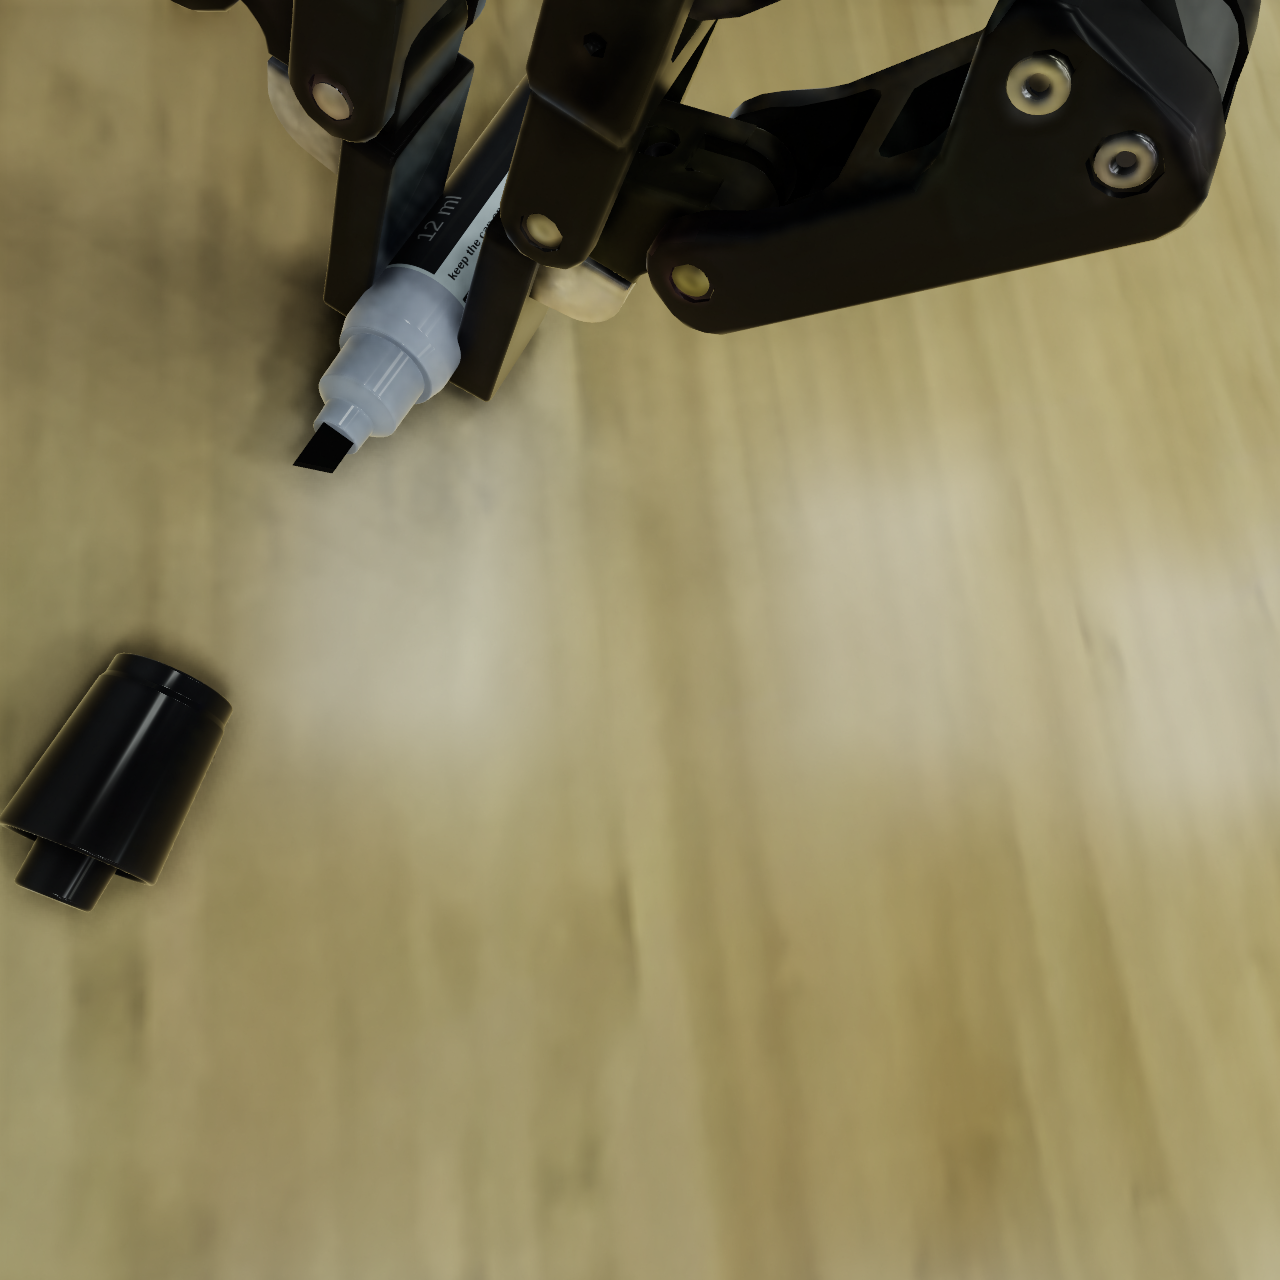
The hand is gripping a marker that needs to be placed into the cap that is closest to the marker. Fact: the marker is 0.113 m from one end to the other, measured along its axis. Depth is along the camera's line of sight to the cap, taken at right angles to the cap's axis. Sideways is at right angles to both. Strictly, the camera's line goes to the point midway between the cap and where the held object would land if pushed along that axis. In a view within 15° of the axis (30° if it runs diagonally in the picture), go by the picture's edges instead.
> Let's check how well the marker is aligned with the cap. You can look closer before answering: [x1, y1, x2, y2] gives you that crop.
[0, 140, 640, 780]
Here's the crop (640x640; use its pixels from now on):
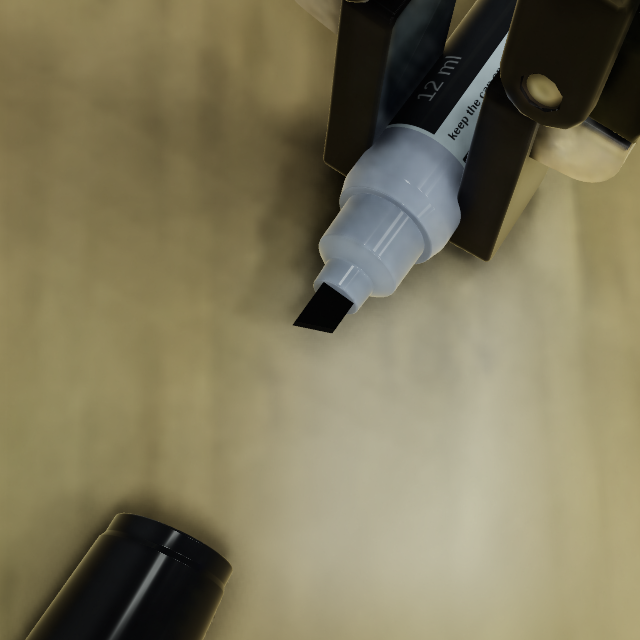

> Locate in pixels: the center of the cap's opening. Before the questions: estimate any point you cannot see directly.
[175, 542]

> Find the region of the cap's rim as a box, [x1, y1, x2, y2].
[125, 516, 225, 567]

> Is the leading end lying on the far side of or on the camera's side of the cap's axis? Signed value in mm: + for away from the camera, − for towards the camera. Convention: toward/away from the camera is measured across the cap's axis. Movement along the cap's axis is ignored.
-2.5

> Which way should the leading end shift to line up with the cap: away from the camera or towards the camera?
Away

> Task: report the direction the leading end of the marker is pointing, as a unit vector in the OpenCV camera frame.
[-0.39, 0.81, -0.44]

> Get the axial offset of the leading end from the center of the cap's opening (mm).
32.6

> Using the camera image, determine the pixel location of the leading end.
[303, 329]

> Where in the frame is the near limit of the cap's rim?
[181, 532]

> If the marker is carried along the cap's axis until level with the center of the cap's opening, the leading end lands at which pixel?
[182, 541]

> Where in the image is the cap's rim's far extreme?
[170, 551]

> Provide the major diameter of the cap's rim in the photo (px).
111

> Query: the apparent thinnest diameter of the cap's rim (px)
22

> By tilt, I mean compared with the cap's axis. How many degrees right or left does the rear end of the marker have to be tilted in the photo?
5° left.

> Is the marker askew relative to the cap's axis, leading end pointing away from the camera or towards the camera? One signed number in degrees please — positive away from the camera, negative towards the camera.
-1

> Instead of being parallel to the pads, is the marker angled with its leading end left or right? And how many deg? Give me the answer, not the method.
1° right
